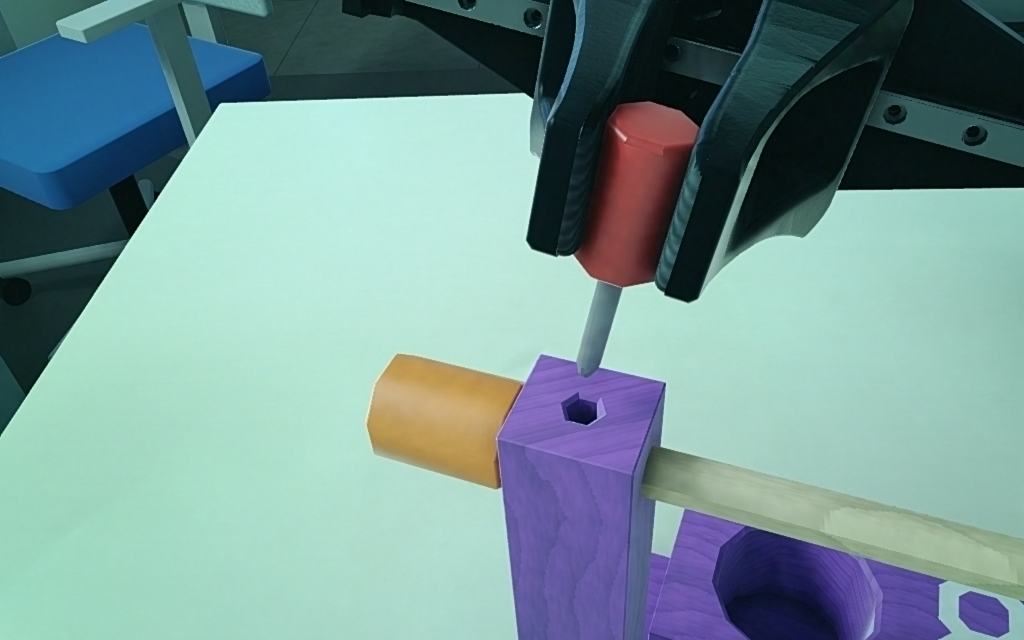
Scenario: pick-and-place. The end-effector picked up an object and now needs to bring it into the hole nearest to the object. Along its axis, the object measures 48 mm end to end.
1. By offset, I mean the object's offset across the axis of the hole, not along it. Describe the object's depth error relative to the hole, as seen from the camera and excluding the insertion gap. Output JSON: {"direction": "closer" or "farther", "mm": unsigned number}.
{"direction": "farther", "mm": 2.5}
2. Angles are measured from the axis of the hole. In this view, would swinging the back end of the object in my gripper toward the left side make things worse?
No
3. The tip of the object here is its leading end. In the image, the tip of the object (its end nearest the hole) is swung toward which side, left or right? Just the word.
left
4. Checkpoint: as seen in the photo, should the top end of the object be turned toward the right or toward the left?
left
